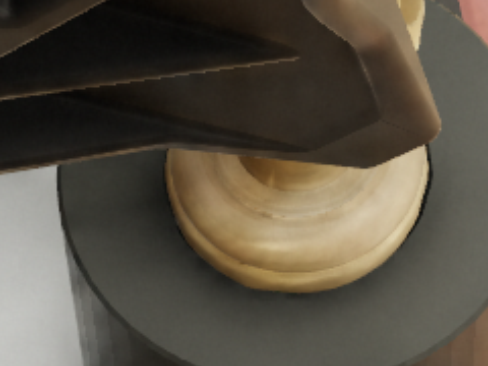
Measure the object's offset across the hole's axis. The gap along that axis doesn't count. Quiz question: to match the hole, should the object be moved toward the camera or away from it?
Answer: Away from it

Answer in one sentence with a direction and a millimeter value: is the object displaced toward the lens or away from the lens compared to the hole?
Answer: It is displaced 1.6 mm toward the lens.

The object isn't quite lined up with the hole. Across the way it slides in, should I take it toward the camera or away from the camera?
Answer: away

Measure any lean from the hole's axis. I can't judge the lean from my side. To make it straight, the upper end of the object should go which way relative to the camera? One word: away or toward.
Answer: away

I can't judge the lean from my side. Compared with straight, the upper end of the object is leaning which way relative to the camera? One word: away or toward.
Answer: toward
